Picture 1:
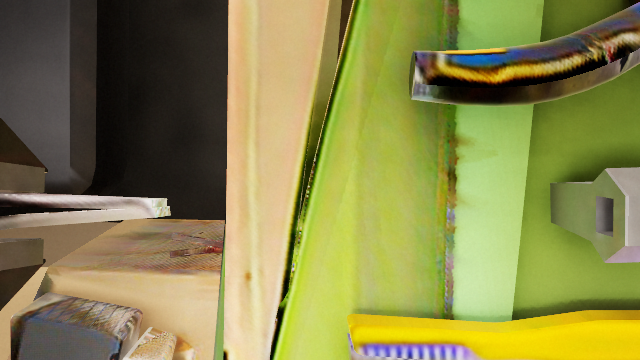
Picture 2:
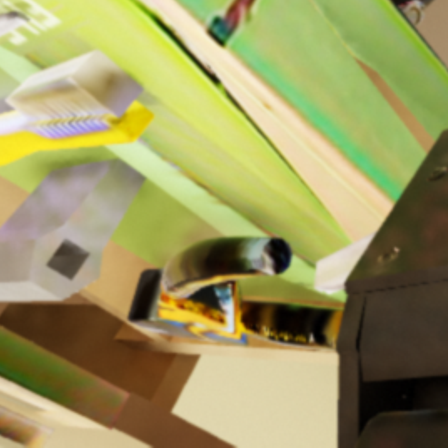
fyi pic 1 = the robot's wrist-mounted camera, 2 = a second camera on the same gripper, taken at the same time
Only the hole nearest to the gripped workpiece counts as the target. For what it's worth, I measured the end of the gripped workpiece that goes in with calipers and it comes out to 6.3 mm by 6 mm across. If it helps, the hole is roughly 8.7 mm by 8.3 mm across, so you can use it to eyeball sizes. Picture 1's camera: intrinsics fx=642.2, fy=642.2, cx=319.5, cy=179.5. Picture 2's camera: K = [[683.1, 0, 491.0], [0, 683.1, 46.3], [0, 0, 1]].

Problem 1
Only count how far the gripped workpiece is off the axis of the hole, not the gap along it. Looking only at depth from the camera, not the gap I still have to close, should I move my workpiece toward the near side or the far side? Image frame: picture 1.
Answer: Toward the far side.
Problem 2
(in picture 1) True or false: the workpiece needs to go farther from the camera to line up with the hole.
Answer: True
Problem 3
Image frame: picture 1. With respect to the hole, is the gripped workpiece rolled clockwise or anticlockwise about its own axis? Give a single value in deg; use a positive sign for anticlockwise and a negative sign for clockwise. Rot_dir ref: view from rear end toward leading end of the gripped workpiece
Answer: 3.1
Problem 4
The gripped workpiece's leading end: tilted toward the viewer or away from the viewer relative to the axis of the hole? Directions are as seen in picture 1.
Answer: Toward
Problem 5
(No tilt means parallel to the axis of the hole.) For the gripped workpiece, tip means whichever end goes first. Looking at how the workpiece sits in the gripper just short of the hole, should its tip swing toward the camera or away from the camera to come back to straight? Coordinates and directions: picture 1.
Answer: Its tip should swing 20.4° away from the camera.
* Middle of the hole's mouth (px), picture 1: (604, 215)
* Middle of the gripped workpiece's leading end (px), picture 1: (162, 207)
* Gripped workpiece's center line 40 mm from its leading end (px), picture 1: (13, 212)
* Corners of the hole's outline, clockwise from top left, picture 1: (596, 195), (613, 198), (613, 237), (595, 231)
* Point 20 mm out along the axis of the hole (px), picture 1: (518, 218)
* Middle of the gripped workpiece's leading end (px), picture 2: (321, 278)
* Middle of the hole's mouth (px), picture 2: (68, 259)
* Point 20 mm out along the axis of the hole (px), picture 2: (107, 256)
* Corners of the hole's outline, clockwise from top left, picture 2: (65, 238), (90, 253), (71, 280), (45, 265)
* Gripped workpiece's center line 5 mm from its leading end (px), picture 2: (340, 269)
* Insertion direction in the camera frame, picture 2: [-0.84, 0.20, 0.51]
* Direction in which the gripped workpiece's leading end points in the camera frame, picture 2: [-0.84, 0.46, 0.28]
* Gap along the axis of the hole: 0.0995 m
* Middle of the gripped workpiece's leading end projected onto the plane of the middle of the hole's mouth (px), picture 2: (70, 286)
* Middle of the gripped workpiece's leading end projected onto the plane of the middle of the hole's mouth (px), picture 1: (616, 196)
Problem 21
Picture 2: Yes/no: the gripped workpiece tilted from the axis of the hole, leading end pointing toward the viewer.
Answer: Yes
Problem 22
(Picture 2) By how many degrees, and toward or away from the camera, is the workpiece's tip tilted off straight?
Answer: 8.6 degrees, toward the camera.
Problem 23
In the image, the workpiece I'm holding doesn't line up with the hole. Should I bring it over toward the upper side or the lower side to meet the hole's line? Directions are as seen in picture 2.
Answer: upper
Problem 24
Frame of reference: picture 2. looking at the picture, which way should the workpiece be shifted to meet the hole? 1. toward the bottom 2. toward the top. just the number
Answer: 2
